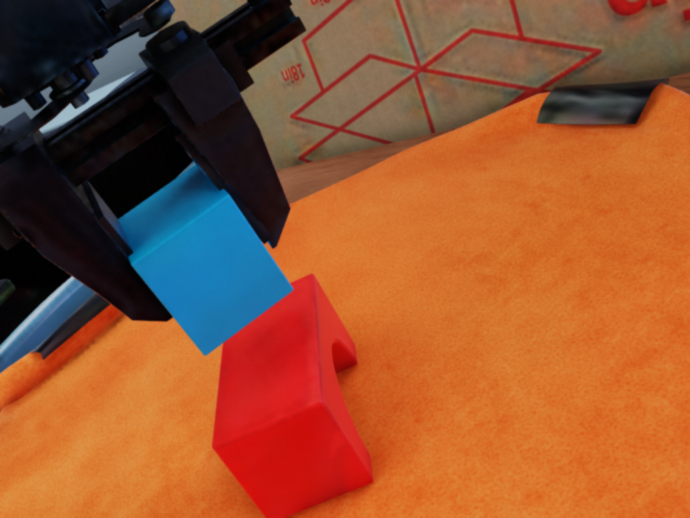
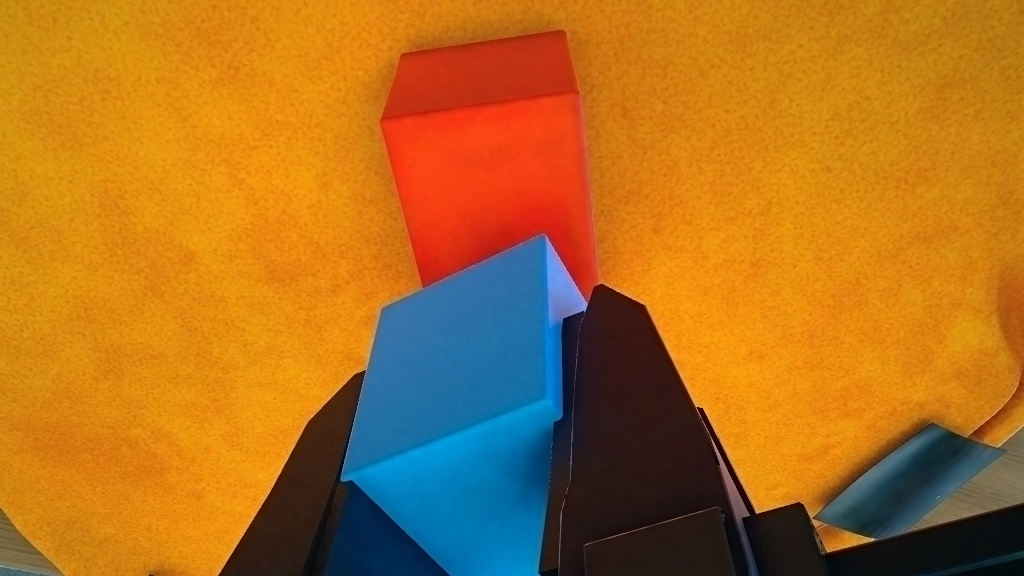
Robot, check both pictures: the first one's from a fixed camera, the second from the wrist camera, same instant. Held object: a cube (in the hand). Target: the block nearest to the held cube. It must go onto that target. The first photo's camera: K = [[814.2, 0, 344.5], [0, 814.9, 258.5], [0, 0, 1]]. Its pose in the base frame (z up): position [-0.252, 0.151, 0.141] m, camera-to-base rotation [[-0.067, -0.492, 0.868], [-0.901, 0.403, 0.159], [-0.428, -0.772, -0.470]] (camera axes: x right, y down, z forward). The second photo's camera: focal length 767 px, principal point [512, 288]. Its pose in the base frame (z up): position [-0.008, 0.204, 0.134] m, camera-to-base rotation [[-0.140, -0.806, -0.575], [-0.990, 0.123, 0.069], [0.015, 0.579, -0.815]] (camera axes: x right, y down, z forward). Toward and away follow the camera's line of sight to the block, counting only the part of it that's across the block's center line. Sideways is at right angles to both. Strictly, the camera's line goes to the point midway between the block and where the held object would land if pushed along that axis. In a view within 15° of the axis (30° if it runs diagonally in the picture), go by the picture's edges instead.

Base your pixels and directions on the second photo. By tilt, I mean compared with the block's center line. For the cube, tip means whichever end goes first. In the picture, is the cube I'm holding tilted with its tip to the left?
No

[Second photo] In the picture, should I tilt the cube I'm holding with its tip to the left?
Yes

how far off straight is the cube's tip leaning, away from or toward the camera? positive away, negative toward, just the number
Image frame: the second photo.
-3°

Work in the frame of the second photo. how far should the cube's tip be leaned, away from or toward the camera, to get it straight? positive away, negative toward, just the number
+3°

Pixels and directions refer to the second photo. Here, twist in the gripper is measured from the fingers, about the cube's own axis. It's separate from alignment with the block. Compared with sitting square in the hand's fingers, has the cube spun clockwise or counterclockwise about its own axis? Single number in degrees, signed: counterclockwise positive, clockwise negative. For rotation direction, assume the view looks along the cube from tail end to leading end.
0

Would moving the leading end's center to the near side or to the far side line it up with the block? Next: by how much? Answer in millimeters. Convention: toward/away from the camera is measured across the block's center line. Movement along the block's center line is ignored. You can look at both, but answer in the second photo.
0 mm

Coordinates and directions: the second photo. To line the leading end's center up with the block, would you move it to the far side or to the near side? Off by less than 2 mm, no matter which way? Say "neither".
neither

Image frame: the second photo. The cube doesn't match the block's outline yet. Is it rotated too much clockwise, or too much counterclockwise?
It's rotated too much counterclockwise.

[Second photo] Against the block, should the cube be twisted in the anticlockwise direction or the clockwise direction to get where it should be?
clockwise

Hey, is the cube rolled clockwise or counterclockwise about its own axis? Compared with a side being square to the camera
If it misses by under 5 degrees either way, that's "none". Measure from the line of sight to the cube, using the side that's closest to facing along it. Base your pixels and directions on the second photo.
counterclockwise
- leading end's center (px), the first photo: [234, 299]
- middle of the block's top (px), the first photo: [267, 349]
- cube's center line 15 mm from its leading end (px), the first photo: [201, 255]
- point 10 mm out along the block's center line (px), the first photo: [248, 321]
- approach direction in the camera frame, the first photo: [0.43, 0.77, 0.47]
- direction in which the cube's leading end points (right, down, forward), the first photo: [0.46, 0.74, 0.50]
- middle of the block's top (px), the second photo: [508, 274]
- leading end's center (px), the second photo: [509, 344]
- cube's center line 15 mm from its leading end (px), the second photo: [507, 423]
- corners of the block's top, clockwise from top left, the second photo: [377, 120], [581, 91], [609, 394], [452, 412]
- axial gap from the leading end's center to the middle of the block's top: 18 mm
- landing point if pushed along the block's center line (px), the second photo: [508, 274]
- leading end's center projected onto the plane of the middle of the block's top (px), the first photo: [267, 349]
